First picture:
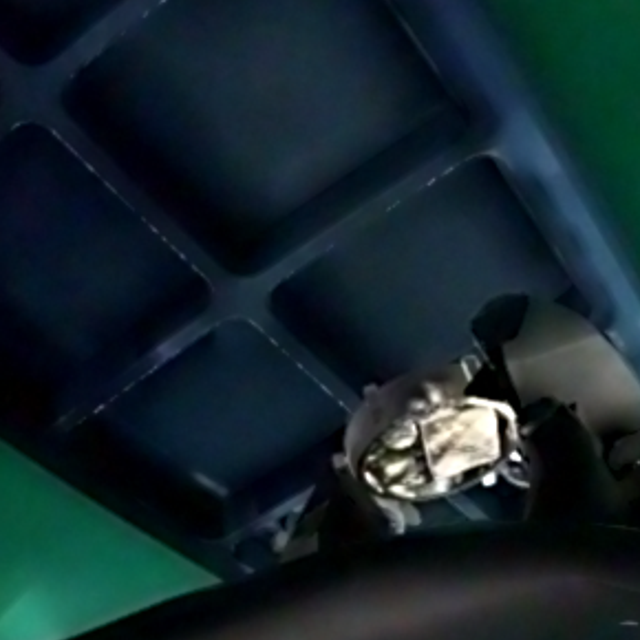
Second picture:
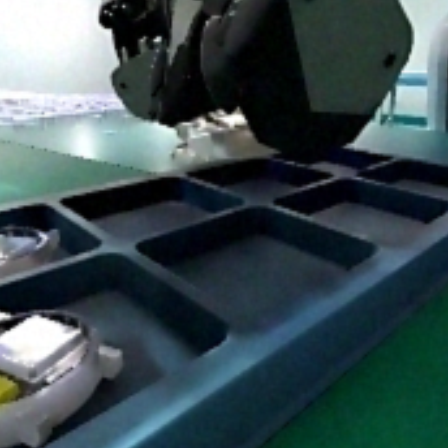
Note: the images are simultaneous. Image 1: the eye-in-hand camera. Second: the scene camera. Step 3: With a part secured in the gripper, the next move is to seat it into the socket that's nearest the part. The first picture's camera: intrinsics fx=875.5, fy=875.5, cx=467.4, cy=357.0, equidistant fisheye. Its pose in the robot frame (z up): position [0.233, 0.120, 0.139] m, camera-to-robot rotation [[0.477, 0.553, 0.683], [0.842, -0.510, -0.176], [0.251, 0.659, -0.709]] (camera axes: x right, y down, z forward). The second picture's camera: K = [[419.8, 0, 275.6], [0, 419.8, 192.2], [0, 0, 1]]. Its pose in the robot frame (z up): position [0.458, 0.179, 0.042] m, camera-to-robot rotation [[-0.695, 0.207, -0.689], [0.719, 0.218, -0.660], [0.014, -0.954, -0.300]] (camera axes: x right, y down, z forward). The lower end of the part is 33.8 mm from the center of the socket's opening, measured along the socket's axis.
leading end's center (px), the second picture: (247, 143)
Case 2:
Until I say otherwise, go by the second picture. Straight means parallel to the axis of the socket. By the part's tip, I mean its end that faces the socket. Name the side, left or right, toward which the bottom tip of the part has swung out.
right
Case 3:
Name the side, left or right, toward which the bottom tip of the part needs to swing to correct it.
left
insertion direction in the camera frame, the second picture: [-0.01, 0.95, 0.30]
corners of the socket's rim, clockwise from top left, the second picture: (129, 245), (259, 204), (385, 247), (255, 322)
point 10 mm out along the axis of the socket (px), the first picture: (449, 332)
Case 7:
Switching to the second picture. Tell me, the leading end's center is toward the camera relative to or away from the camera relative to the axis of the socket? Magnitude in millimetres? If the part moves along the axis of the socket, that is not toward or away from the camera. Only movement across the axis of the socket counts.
away, 10.2 mm
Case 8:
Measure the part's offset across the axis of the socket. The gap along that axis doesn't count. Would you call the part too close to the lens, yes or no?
No
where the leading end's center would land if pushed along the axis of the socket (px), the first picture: (396, 317)
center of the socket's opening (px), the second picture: (257, 246)
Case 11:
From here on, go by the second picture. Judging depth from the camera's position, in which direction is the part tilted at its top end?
Toward the camera's position
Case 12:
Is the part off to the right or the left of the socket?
It's off to the left.
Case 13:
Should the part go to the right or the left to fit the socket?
It should go to the right.
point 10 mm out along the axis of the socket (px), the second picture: (257, 219)
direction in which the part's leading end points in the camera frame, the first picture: [-0.31, -0.74, 0.60]
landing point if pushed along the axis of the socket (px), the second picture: (247, 235)
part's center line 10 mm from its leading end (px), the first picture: (440, 454)
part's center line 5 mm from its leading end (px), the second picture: (245, 129)
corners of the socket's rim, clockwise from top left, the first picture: (256, 299), (491, 145), (600, 314), (399, 434)
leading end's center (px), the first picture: (427, 417)
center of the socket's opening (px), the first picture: (439, 306)
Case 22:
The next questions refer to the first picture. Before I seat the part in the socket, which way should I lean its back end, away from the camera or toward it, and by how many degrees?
Toward the camera, by 8 degrees.
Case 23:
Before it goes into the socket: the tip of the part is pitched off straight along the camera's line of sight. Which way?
Toward the lens
